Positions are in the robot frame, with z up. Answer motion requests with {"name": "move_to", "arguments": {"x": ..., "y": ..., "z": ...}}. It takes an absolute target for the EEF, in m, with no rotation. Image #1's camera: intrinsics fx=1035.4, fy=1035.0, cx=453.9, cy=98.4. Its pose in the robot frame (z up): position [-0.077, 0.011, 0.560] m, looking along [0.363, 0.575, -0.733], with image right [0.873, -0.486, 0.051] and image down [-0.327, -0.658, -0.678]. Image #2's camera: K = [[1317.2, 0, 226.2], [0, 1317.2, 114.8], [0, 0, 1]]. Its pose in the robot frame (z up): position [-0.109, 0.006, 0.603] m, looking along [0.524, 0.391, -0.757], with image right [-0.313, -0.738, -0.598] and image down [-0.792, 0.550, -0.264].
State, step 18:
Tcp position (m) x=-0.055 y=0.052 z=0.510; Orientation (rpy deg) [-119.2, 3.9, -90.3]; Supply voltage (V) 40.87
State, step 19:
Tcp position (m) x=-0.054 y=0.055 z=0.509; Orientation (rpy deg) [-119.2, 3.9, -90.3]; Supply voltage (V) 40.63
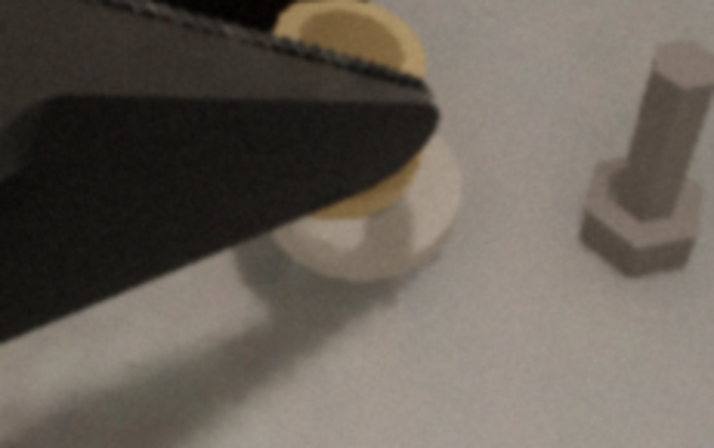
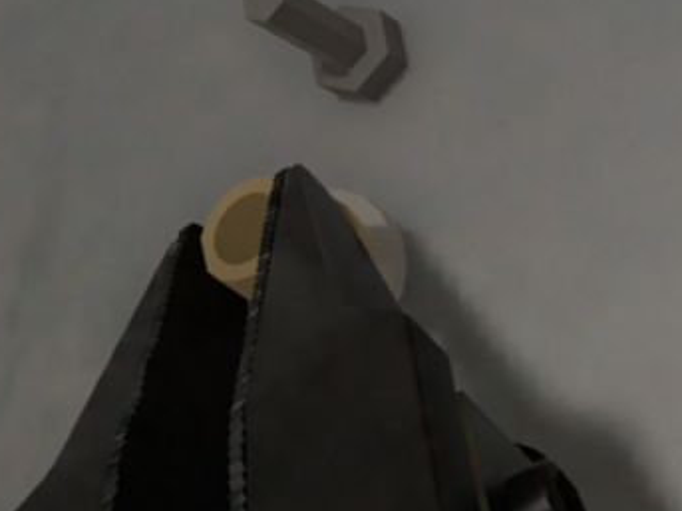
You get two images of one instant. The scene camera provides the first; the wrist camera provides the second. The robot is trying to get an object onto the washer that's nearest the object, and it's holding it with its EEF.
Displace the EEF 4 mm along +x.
{"name": "move_to", "arguments": {"x": -0.050, "y": 0.055, "z": 0.509}}
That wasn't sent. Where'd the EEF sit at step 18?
x=-0.055 y=0.052 z=0.510
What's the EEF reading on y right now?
0.055 m
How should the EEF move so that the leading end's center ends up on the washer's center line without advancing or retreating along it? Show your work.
Now at x=-0.054 y=0.055 z=0.509
Move by x=0.005 y=0.003 z=0.000
x: -0.054 + 0.005 = -0.049
y: 0.055 + 0.003 = 0.058
z: 0.509 + 0.000 = 0.509
Final answer: {"name": "move_to", "arguments": {"x": -0.049, "y": 0.058, "z": 0.509}}
